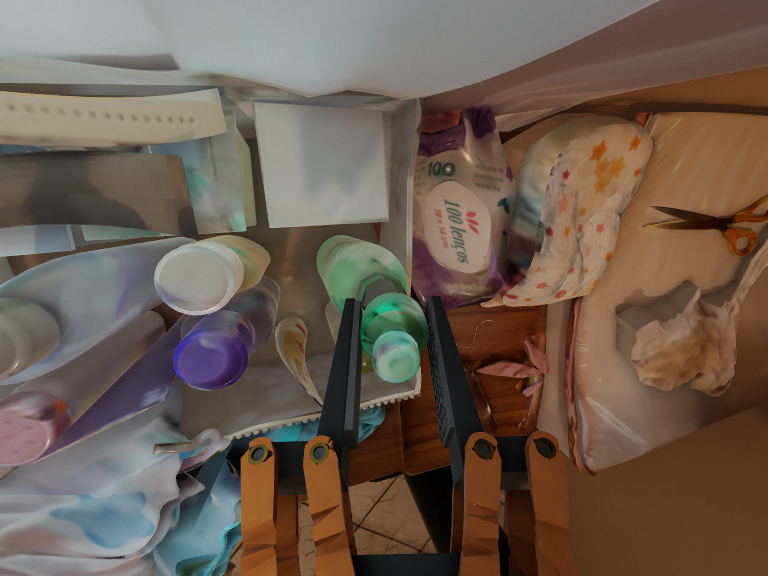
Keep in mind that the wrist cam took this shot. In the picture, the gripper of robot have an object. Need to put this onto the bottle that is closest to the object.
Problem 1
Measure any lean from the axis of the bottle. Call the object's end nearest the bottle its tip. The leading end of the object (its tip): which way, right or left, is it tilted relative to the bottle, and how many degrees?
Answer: Right, 17°
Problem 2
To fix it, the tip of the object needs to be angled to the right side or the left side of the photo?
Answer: It needs to be angled to the left side.
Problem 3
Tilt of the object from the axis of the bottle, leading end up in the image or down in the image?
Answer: up
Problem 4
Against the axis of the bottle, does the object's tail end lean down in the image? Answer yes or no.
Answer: yes
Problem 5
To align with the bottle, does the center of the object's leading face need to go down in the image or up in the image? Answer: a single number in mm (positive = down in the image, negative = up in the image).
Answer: -8.6
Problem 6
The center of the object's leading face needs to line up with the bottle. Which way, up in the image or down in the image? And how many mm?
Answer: up, 8.6 mm
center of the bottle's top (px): [384, 300]
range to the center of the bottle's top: 16.9 cm
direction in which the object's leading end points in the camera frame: [0.00, -0.29, 0.96]
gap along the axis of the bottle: 13.7 mm
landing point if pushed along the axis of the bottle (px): [385, 314]
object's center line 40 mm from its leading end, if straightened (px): [424, 354]
